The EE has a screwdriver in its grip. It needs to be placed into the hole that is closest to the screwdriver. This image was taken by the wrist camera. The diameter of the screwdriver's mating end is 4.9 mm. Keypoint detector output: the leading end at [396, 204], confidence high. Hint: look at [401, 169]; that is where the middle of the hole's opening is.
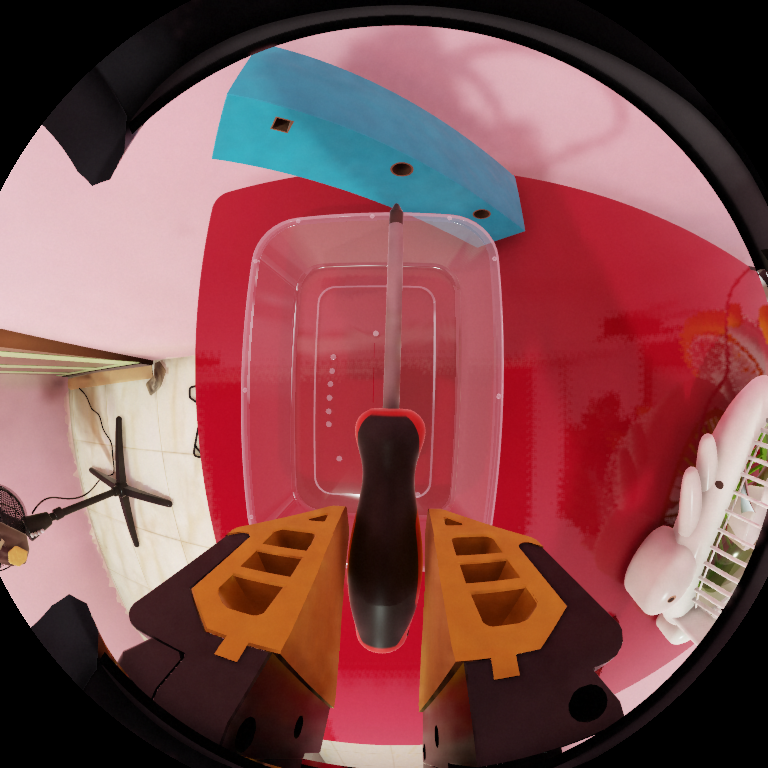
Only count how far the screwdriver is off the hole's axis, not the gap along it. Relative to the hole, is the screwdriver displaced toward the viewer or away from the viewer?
Toward the viewer
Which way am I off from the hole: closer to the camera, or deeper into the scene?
Closer to the camera.
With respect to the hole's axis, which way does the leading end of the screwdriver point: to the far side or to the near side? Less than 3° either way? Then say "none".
none
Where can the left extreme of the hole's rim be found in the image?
[392, 169]
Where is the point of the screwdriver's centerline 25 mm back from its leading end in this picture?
[395, 267]
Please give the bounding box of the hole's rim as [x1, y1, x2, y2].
[392, 163, 411, 175]
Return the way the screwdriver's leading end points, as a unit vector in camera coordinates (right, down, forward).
[0.03, -1.00, 0.02]
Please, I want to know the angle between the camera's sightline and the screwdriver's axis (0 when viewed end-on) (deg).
53.8
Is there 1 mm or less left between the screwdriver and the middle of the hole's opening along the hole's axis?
No
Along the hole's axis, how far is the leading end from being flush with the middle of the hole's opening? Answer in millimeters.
22.8 mm
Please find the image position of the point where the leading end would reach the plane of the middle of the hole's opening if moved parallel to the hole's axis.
[397, 158]
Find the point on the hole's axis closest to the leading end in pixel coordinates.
[401, 214]
